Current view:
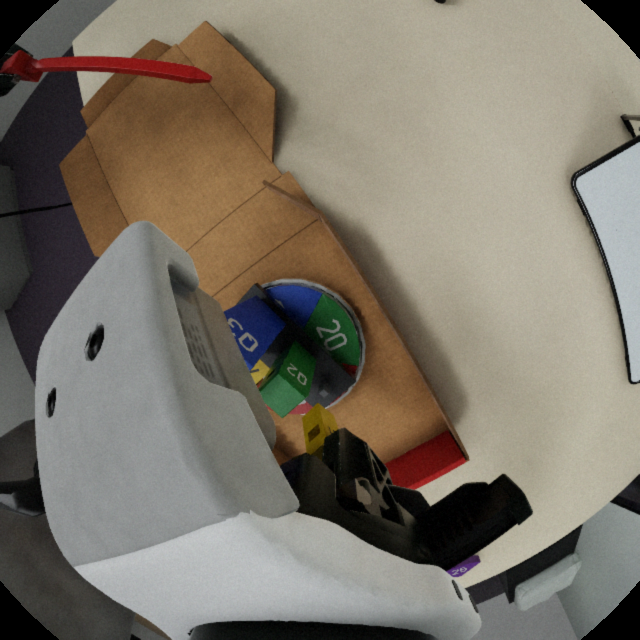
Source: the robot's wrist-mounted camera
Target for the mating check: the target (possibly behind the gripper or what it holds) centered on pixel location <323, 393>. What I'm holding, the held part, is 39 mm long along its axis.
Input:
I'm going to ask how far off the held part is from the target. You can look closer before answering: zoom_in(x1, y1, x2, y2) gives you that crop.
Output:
zoom_in(260, 370, 360, 470)
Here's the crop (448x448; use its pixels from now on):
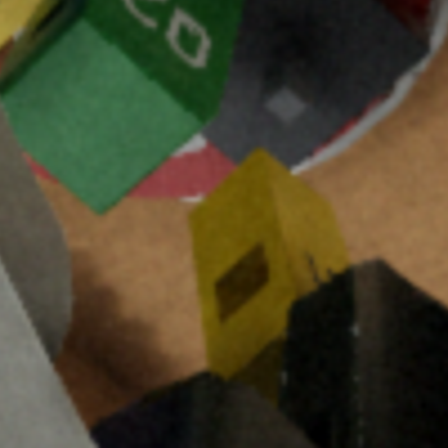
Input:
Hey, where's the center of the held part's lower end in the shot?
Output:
(260, 209)
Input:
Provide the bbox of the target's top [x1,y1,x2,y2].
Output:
[260, 82, 311, 127]
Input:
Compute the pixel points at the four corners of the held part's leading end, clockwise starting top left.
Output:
(186, 214), (259, 145), (332, 204), (261, 271)
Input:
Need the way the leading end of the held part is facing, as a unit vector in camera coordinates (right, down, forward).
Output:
[-0.12, -0.17, 0.98]
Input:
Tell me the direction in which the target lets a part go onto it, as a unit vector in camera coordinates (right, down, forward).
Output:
[0.07, -0.22, 0.97]
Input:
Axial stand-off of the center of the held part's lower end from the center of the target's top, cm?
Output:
3.57 cm
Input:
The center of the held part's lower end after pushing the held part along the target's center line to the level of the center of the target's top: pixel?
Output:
(276, 91)
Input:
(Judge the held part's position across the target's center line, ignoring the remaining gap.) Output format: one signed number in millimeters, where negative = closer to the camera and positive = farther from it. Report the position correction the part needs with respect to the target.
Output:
2.3
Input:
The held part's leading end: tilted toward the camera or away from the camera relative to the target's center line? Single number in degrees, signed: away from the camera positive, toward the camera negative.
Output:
4
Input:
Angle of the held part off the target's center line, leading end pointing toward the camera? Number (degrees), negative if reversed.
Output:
-4
